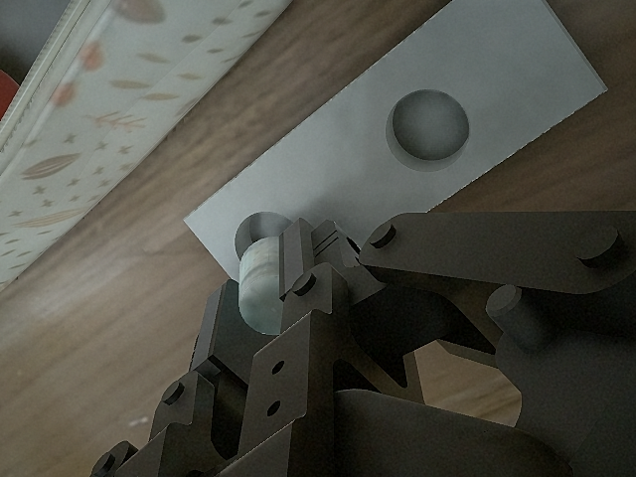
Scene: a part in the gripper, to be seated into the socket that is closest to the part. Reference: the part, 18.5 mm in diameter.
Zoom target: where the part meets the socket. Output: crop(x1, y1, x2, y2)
crop(210, 170, 400, 360)
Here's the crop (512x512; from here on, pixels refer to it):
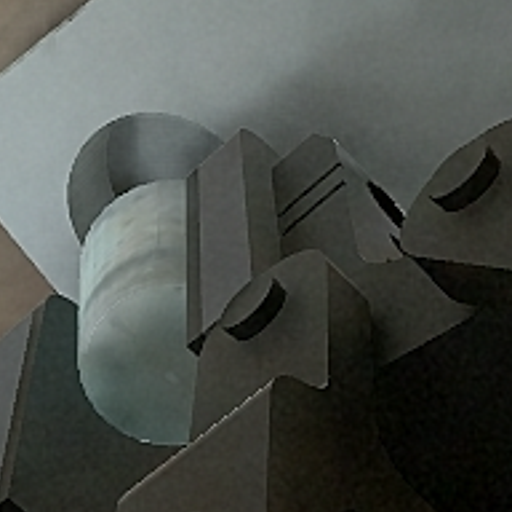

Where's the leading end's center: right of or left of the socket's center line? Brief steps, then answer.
Leading end at (177, 270), socket at (161, 207)
Gap along the axis ≈ 8.8 mm
Pushed straight in, it lands at (203, 236)
Its miss has a component of 42.3 px right
Scale that way ≈ 9.66 px/mm
Offset = 42.3 / 9.66 = 4.4 mm
Answer: right

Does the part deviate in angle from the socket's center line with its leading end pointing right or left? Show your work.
Leading end at (177, 270)
10 mm back along its center line: (175, 315)
If it were straight, that would be at (145, 312)
The difference has a component of 29.2 px right
At about 10.64 px/mm, that's 29.2 / 10.64 = 2.7 mm
Its tail end leans asin(2.7 / 10) = 16° that way, so its leading end points left
Answer: left

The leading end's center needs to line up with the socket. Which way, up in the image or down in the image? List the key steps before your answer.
Leading end at (177, 270), socket at (161, 207)
Gap along the axis ≈ 8.8 mm
Pushed straight in, it lands at (203, 236)
Its miss has a component of 25.5 px down in the image
Scale that way ≈ 9.4 px/mm
Offset = 25.5 / 9.4 = 2.7 mm
Answer: up

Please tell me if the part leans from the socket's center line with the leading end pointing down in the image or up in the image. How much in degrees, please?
1° up

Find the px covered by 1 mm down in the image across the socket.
9.4

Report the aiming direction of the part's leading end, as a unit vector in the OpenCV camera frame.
[-0.04, -0.36, 0.93]
